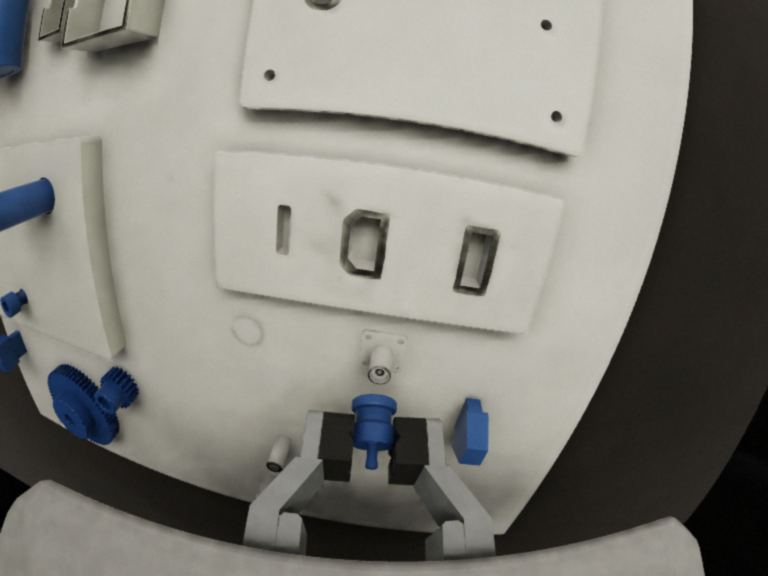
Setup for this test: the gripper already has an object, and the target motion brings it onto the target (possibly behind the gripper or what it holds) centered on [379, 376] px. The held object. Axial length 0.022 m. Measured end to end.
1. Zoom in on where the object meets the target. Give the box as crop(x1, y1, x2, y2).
crop(280, 350, 430, 500)
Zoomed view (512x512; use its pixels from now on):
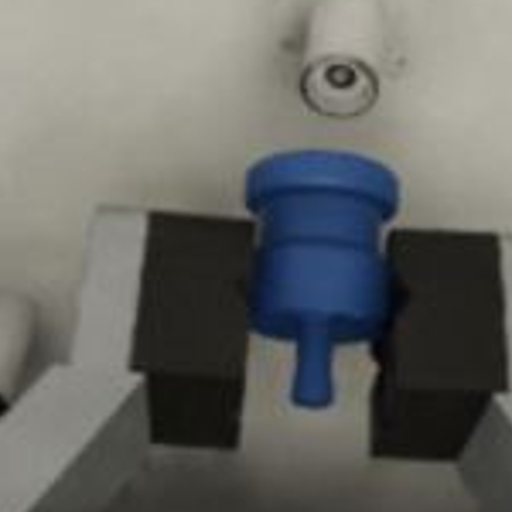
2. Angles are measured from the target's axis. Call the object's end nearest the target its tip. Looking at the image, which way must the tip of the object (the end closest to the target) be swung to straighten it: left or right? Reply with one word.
right
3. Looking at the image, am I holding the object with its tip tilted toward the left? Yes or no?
Yes
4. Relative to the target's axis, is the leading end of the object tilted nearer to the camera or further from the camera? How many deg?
Nearer, 27 deg
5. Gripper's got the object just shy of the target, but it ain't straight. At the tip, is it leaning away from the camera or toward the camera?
Toward
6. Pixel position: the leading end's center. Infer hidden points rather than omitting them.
(322, 176)
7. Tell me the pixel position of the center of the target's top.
(338, 89)
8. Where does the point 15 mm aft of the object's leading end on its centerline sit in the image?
(315, 327)
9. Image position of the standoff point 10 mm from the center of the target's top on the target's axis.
(330, 150)
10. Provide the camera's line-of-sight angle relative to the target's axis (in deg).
38 deg
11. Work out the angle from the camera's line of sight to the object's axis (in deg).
69 deg
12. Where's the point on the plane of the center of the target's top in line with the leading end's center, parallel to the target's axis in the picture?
(334, 88)
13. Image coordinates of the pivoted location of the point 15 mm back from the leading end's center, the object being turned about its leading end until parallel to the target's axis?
(306, 289)
